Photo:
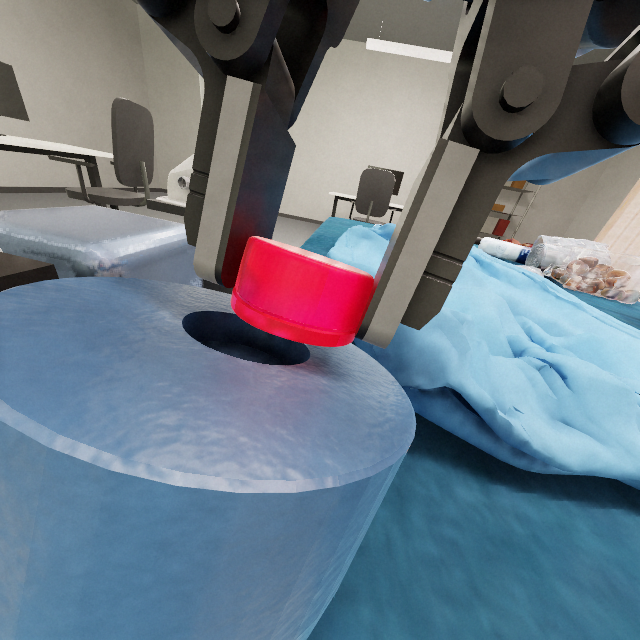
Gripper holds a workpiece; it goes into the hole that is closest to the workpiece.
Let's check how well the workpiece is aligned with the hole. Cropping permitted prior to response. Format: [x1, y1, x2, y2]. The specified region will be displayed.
[110, 120, 440, 450]
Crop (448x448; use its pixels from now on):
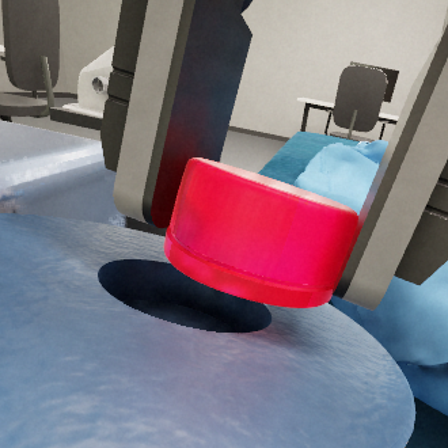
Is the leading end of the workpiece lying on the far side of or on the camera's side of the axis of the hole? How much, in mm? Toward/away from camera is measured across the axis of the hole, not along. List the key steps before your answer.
Leading end at [250, 268], hole at [191, 291]
Gap along the axis ≈ 8.5 mm
Pushed straight in, it lands at [235, 309]
Its miss has a component of 4.0 px towards the camera
Scale that way ≈ 1.73 px/mm
Offset = 4.0 / 1.73 = 2.3 mm
Answer: 2.3 mm to the camera's side
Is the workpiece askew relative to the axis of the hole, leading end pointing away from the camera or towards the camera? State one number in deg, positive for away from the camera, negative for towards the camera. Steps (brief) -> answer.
If it were straight, the workpiece would be seen about 78° from end-on
It's seen about 73° from end-on
Its tail end leans 78 - 73 = 5° towards the camera, so its leading end points away from the camera
Answer: 5
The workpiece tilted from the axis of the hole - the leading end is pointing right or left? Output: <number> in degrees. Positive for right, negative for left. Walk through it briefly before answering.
Leading end at [250, 268]
10 mm back along its center line: [266, 217]
If it were straight, that would be at [268, 217]
The difference has a component of 1.8 px left
At about 5.57 px/mm, that's 1.8 / 5.57 = 0.3 mm
Its tail end leans asin(0.3 / 10) = 2° that way, so its leading end points right
Answer: 2
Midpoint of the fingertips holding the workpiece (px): [266, 218]
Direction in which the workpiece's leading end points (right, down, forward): [-0.32, 0.90, 0.28]
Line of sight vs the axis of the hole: 71°
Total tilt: 5°
